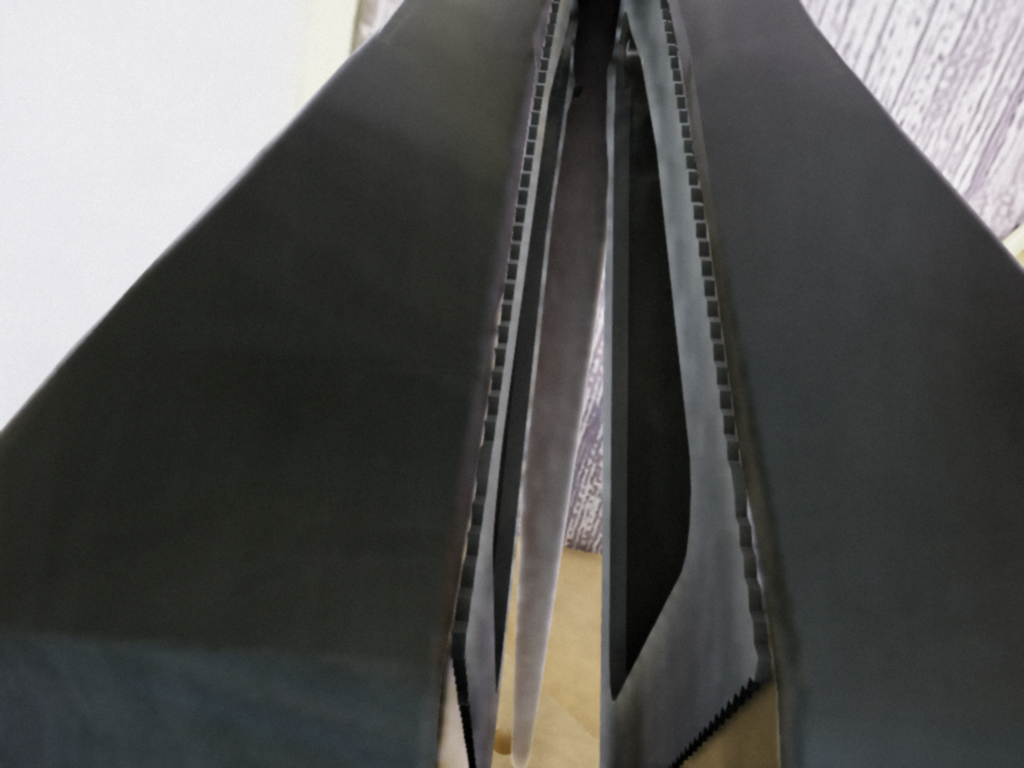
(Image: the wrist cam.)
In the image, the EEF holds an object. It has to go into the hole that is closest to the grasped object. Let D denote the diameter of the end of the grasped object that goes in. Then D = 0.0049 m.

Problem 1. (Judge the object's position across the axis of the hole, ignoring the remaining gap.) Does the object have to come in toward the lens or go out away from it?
out

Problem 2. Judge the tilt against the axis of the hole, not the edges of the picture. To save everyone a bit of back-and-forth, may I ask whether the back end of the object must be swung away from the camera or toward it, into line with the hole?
Away

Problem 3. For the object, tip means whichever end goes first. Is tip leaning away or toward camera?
away

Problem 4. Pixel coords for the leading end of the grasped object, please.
(520, 761)

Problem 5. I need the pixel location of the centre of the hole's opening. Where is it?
(505, 741)

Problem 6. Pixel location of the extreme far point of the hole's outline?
(506, 727)

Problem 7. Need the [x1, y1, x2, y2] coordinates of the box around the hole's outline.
[490, 727, 520, 754]

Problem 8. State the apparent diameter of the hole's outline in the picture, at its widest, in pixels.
31 px

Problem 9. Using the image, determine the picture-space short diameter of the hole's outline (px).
27 px

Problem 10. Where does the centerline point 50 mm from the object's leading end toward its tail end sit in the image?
(529, 664)

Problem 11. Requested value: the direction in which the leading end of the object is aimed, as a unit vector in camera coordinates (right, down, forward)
[-0.03, 0.58, 0.81]

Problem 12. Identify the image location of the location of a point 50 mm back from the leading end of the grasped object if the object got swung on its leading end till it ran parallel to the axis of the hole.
(532, 612)
